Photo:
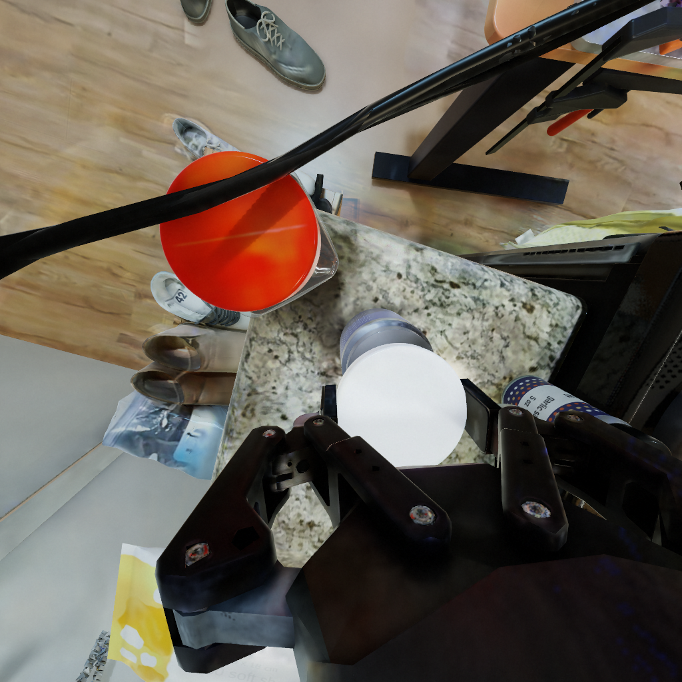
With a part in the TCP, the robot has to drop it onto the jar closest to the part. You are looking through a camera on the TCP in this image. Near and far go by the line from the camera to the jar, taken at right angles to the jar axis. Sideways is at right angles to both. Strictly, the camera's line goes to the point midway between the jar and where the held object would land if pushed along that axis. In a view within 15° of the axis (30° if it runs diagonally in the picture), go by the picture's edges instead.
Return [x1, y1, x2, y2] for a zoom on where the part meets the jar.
[270, 300, 490, 520]
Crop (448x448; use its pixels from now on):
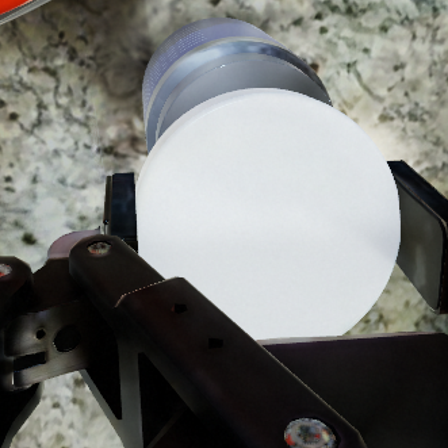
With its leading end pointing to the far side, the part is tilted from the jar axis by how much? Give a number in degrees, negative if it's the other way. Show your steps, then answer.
Leading end at (259, 215)
10 mm back along its center line: (267, 226)
If it were straight, that would be at (268, 233)
The difference has a component of 6.7 px to the near side
At about 3.75 px/mm, that's 6.7 / 3.75 = 1.8 mm
Its back end leans asin(1.8 / 10) = 10° that way, so its leading end points to the far side
Answer: 10
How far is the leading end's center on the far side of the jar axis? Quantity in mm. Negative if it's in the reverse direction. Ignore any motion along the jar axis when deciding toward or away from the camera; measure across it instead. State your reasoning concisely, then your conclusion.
Leading end at (259, 215), jar at (249, 150)
Gap along the axis ≈ 35.8 mm
Pushed straight on, it lands at (234, 164)
Its miss has a component of 5.9 px to the far side
Scale that way ≈ 2.97 px/mm
Offset = 5.9 / 2.97 = 2.0 mm
Answer: 2.0
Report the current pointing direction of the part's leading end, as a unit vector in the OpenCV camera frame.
[-0.01, -0.05, 1.00]
